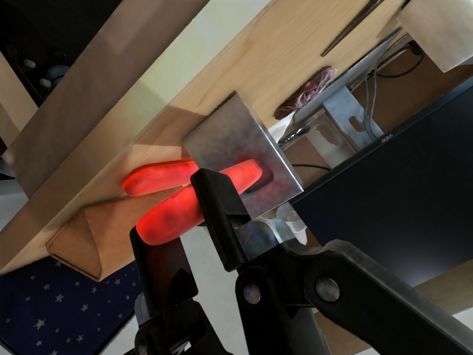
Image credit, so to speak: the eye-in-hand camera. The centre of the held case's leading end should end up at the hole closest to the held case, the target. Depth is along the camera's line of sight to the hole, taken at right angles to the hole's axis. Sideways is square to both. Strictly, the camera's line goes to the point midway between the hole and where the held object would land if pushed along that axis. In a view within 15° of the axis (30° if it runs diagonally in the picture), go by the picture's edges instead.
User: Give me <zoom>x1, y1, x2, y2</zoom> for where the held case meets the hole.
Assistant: <zoom>100, 90, 310, 300</zoom>
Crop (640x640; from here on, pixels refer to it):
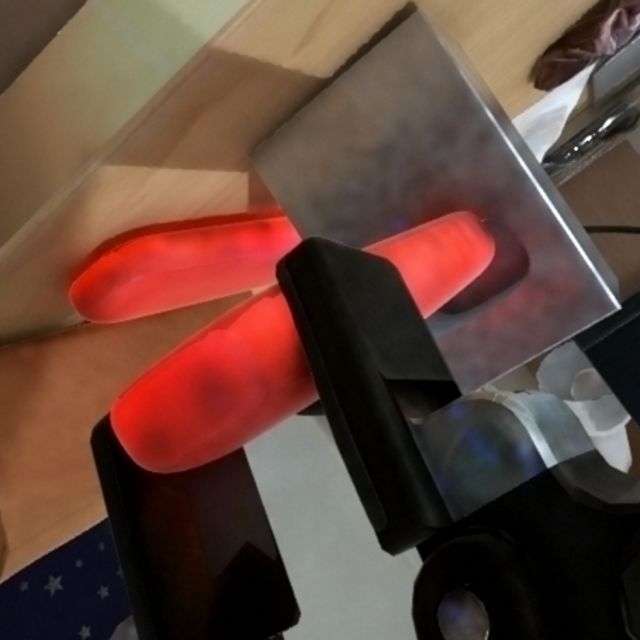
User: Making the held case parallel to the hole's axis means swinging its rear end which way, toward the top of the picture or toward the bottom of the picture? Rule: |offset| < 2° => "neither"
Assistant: neither
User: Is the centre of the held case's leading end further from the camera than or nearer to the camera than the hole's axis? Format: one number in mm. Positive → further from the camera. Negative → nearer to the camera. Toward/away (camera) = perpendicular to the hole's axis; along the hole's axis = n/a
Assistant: +3
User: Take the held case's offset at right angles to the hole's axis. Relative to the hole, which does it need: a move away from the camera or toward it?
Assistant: toward
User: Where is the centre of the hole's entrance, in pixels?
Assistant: (453, 282)
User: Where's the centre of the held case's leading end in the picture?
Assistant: (425, 269)
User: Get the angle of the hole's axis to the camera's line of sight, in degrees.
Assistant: 17.0°
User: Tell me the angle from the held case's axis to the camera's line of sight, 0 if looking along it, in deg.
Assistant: 18.2°
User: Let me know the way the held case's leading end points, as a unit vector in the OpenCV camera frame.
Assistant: [0.28, -0.15, 0.95]
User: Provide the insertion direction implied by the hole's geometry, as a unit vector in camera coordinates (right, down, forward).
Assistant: [0.30, -0.14, 0.94]
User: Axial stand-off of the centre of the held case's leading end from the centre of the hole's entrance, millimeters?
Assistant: 6 mm
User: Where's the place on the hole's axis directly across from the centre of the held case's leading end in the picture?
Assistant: (447, 286)
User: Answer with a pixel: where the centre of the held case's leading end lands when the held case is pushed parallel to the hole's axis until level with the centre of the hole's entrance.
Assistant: (431, 266)
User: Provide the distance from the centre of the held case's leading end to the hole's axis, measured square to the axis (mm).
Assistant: 8 mm
